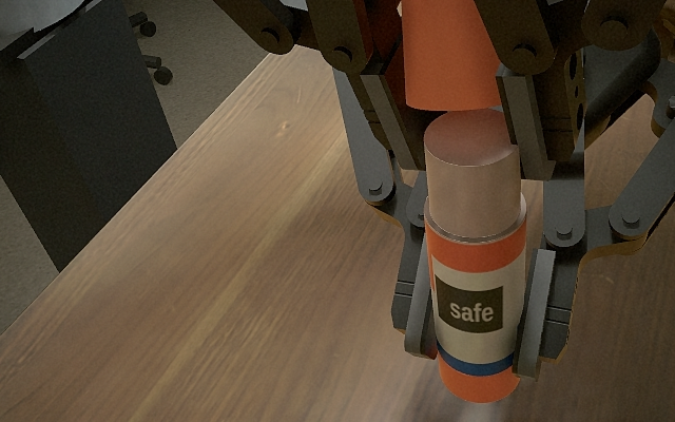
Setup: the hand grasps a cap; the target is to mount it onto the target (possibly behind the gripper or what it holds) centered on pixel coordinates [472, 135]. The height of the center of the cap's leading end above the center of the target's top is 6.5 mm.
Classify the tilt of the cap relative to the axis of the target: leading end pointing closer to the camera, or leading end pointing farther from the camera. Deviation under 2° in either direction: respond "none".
Closer
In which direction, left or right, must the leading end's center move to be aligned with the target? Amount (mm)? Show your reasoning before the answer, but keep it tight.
Leading end at [460, 99], target at [472, 135]
Gap along the axis ≈ 6.5 mm
Pushed straight on, it lands at [461, 120]
Its miss has a component of 9.8 px left
Scale that way ≈ 4.08 px/mm
Offset = 9.8 / 4.08 = 2.4 mm
Answer: Right, 2.4 mm
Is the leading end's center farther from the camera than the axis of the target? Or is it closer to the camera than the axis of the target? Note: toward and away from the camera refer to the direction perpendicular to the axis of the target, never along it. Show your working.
Leading end at [460, 99], target at [472, 135]
Gap along the axis ≈ 6.5 mm
Pushed straight on, it lands at [461, 120]
Its miss has a component of 14.7 px farther from the camera
Scale that way ≈ 2.39 px/mm
Offset = 14.7 / 2.39 = 6.2 mm
Answer: Farther
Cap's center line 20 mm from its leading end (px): [458, 16]
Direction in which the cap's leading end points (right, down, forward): [0.09, 0.94, 0.32]
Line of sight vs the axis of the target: 53°
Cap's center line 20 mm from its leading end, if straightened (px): [457, 26]
